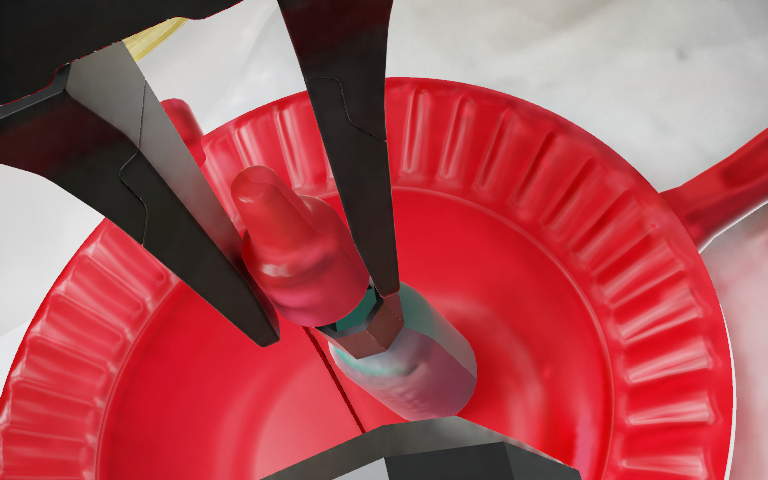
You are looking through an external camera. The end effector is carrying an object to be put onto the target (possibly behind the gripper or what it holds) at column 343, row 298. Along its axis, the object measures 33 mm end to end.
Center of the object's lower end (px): [321, 283]
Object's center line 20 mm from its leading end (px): [284, 224]
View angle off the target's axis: 29°
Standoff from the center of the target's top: 5.2 mm
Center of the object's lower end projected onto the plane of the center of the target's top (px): [330, 292]
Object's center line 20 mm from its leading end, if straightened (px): [281, 245]
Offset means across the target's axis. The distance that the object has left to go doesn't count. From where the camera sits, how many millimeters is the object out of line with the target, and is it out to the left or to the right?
2.7 mm, to the left
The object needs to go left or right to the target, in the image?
Right
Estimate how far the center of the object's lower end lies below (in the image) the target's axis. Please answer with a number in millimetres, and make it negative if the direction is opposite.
-1.7
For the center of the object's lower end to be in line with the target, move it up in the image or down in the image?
Down
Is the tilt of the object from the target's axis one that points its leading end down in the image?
Yes
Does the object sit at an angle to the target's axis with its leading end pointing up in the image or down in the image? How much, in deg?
Down, 13°
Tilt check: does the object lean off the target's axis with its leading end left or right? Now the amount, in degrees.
Left, 1°
